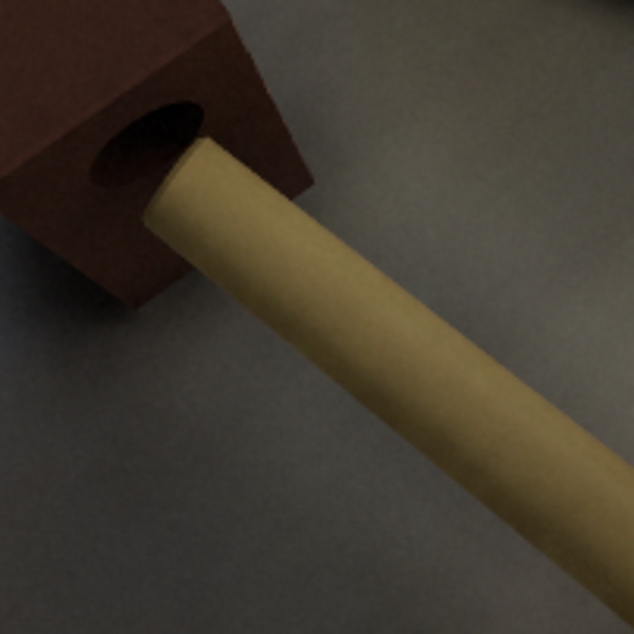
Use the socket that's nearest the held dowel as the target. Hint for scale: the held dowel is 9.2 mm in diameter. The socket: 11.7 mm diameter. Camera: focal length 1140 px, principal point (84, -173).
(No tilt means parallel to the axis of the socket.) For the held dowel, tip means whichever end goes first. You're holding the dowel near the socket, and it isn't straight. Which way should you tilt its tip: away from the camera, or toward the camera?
away
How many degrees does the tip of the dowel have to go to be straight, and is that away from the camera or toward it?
16°, away from the camera
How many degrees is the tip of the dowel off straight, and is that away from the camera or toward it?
16°, toward the camera
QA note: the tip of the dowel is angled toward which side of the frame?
Left
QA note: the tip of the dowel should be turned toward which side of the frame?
Right
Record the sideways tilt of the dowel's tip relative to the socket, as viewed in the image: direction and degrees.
Left, 20°
